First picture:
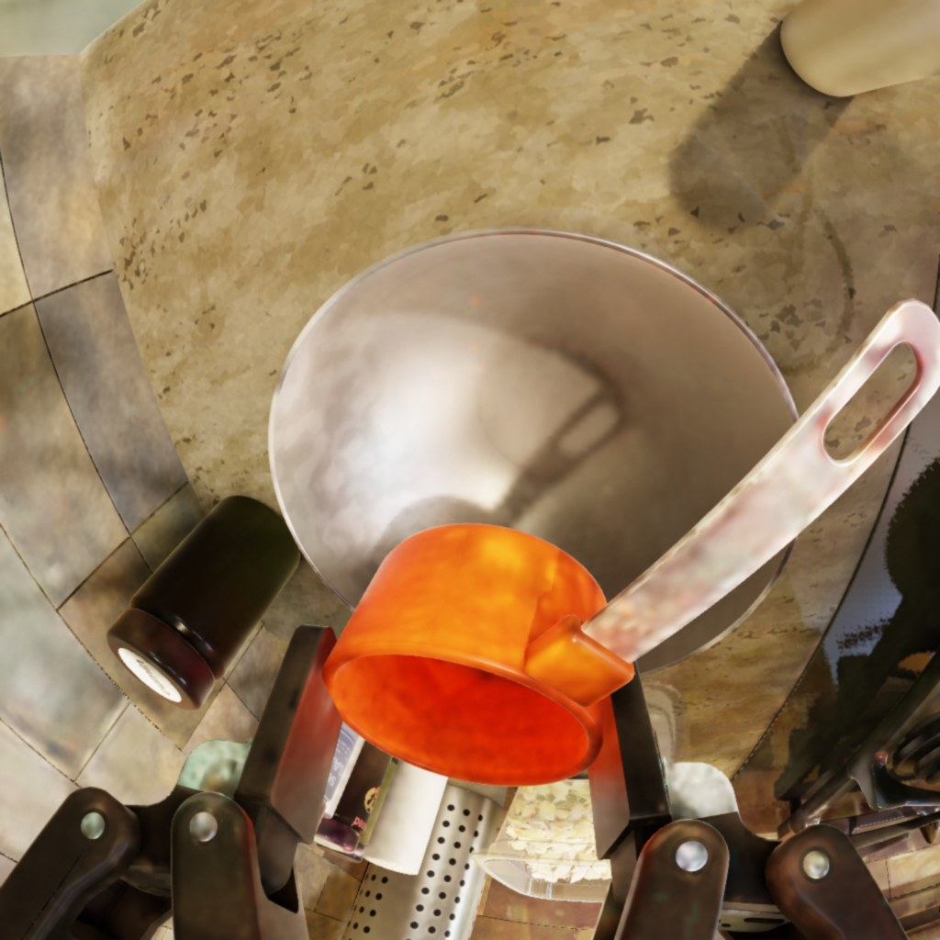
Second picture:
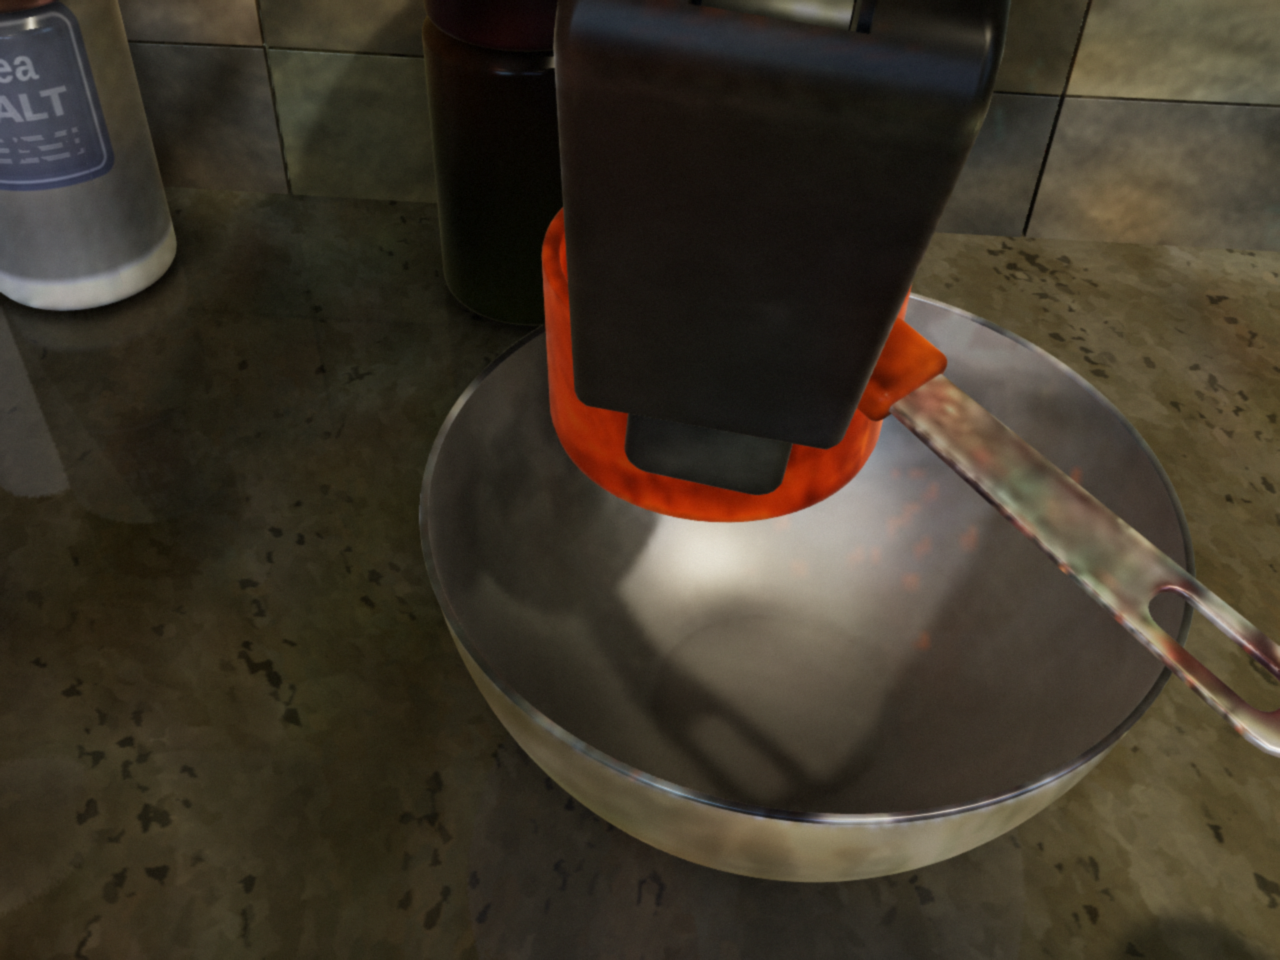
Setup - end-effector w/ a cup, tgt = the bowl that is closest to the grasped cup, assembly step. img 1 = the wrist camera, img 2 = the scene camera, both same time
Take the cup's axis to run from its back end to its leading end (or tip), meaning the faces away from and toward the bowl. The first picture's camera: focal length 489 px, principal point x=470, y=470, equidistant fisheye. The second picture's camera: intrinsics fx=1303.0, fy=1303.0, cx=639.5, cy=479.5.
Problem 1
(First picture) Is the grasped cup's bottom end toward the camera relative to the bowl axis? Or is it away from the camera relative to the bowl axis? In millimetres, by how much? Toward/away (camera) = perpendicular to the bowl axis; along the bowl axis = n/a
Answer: Away, 15.9 mm
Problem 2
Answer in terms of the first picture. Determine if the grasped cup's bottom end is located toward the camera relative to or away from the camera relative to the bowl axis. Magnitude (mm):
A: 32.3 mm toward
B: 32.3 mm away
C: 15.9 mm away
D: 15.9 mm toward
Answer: C
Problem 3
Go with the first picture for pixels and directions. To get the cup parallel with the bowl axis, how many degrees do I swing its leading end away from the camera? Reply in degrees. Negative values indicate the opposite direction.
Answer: 0.6
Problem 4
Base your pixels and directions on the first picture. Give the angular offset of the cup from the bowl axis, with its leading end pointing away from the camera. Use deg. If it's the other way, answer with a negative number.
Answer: -0.6
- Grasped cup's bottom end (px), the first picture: x=492, y=606
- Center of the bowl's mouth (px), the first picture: x=520, y=531
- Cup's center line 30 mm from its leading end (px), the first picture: x=457, y=724
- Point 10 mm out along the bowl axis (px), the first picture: x=512, y=563
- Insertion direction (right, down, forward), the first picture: [0.23, -0.53, 0.81]
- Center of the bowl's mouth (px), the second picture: x=802, y=488
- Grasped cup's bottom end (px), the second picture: x=713, y=418
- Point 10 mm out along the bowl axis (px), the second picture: x=810, y=441
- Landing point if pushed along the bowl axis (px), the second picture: x=710, y=458
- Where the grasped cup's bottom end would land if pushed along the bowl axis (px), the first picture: x=500, y=579
